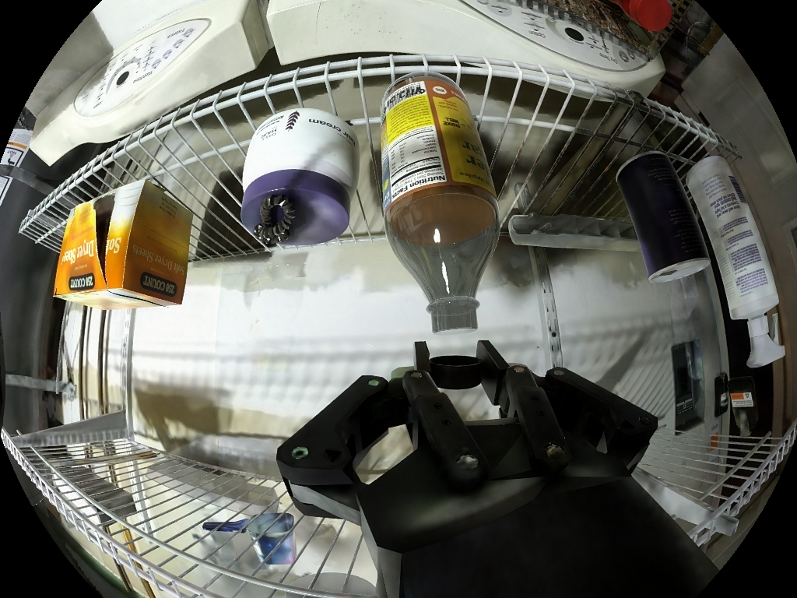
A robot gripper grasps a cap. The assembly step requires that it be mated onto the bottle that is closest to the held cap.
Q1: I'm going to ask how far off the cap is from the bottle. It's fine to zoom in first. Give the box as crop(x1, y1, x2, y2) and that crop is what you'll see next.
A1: crop(400, 310, 500, 410)
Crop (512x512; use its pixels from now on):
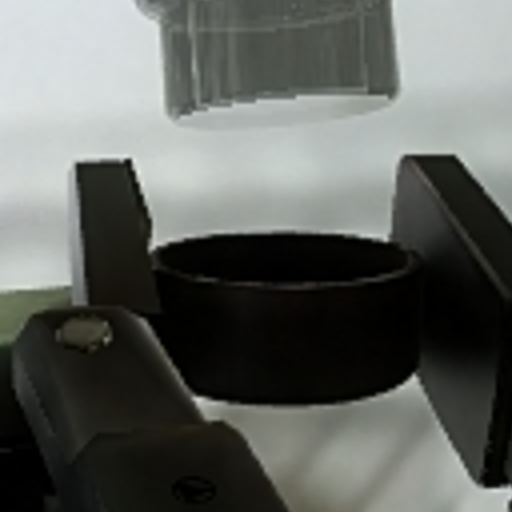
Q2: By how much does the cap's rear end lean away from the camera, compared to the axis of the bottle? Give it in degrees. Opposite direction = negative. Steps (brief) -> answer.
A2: If it were straight, the cap would be seen about 88° from end-on
It's seen about 102° from end-on
Its rear end leans 102 - 88 = 14° farther from the camera, so its leading end points closer to the camera
Final answer: 14
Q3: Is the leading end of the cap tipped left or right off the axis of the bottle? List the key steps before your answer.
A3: Leading end at (284, 256)
10 mm back along its center line: (282, 346)
If it were straight, that would be at (290, 349)
The difference has a component of 8.0 px left
At about 9.34 px/mm, that's 8.0 / 9.34 = 0.9 mm
Its rear end leans asin(0.9 / 10) = 5° that way, so its leading end points right
Final answer: right
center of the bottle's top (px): (282, 114)
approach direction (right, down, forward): [-0.04, -0.97, 0.26]
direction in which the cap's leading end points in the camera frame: [0.00, -1.00, 0.01]
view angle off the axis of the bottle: 82 degrees
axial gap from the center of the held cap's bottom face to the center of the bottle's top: 14.5 mm
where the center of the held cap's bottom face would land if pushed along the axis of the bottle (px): (275, 123)
